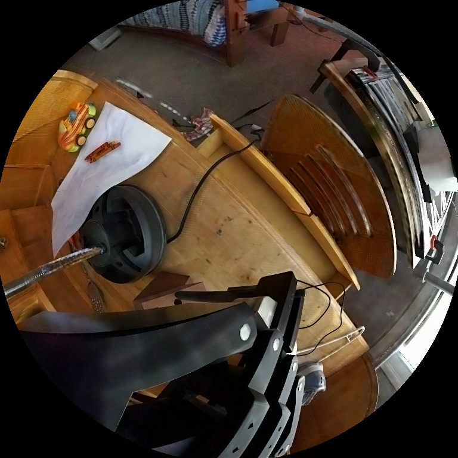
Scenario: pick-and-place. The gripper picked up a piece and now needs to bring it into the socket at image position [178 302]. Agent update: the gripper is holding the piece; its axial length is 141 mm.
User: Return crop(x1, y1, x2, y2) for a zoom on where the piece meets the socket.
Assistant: crop(130, 240, 230, 340)
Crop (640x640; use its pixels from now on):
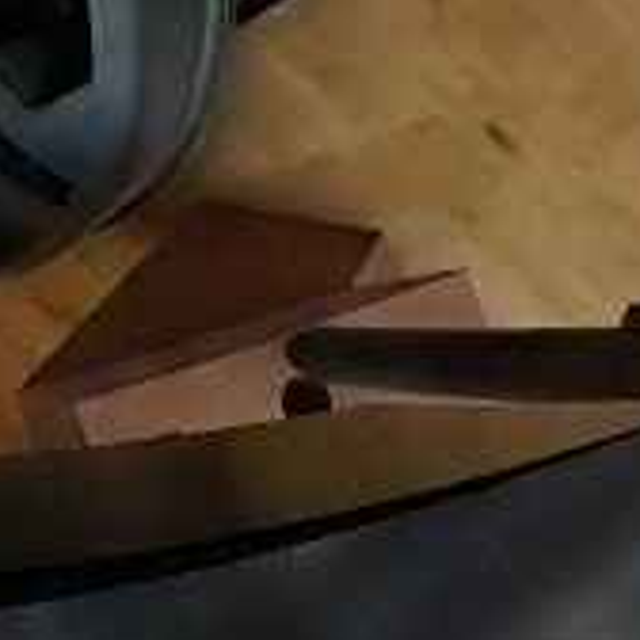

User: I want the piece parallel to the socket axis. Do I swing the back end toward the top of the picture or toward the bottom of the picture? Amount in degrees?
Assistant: 4° up

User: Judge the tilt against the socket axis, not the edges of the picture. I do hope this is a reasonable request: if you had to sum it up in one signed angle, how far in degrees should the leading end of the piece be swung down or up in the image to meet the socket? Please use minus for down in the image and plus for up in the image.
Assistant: -4°

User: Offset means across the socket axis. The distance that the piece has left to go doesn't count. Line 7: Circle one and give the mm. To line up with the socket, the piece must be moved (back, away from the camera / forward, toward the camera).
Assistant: Back, away from the camera, 4.3 mm

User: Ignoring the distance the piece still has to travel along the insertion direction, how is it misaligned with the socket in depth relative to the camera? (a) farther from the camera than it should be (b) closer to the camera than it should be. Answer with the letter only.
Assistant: b

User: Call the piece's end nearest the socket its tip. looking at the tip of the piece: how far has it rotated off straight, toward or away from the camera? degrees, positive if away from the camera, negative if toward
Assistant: -2°

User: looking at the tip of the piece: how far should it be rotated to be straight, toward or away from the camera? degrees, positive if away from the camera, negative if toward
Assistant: +2°

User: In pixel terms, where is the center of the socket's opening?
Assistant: x=306, y=402

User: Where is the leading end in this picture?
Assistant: x=290, y=351

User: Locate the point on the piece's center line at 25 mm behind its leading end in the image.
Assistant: x=364, y=358

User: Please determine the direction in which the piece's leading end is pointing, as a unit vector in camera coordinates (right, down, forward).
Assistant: [-0.73, 0.28, 0.63]

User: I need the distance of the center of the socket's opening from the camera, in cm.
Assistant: 19.5 cm

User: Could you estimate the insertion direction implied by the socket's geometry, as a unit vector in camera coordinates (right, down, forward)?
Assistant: [-0.70, 0.35, 0.62]

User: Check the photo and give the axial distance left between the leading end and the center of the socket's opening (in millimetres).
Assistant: 2.9

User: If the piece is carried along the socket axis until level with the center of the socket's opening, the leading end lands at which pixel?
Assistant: x=283, y=352

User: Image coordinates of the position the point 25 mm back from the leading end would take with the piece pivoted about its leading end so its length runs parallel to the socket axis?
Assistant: x=359, y=347
